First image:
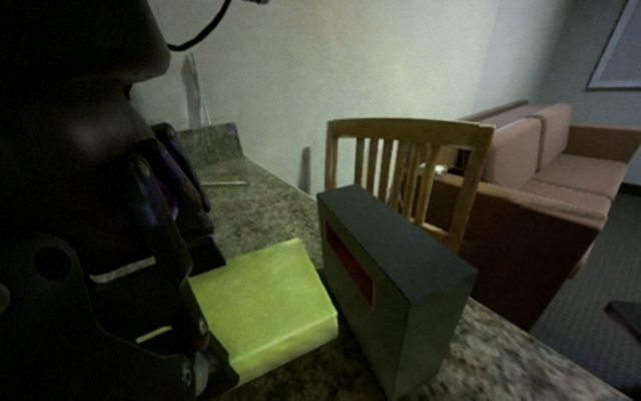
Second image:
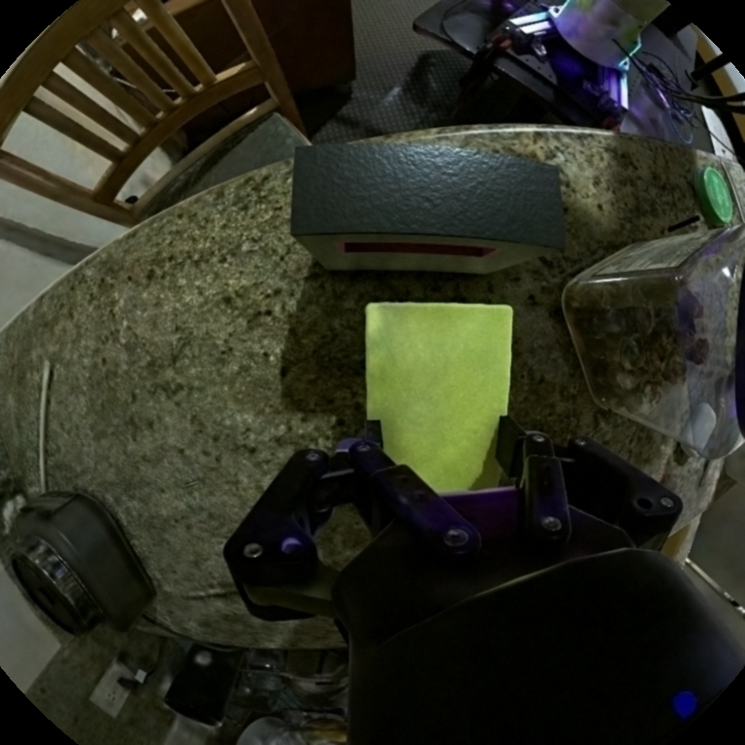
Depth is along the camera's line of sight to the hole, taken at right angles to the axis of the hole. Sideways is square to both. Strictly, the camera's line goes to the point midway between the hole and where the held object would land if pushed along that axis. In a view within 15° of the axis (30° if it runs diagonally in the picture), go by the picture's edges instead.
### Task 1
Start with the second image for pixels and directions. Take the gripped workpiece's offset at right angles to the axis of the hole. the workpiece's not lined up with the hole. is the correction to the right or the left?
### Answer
to the left
